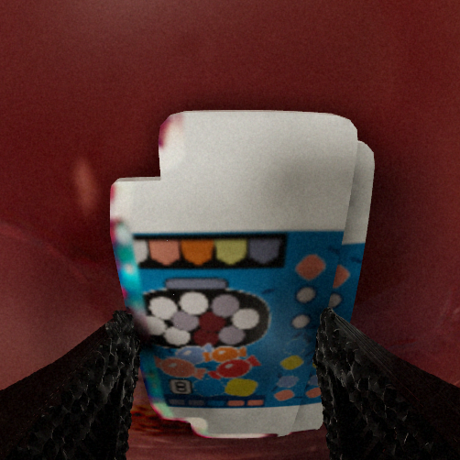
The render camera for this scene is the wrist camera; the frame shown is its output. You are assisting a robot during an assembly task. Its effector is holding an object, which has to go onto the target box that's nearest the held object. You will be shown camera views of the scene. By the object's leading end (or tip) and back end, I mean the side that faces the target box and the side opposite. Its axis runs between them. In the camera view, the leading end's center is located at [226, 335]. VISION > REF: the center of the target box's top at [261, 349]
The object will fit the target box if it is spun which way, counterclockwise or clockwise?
counterclockwise
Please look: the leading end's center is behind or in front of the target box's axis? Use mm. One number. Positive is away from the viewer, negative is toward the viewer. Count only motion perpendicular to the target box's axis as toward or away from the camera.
-9
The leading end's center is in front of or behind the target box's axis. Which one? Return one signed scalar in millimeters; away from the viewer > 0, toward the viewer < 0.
-9
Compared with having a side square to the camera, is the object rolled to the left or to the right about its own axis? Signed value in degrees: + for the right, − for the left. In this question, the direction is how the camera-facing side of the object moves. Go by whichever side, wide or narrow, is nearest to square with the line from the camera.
1
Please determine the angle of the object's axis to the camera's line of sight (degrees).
46
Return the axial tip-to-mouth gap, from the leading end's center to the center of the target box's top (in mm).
1
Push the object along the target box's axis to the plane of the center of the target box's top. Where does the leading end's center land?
[226, 333]
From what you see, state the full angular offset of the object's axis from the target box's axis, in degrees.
0
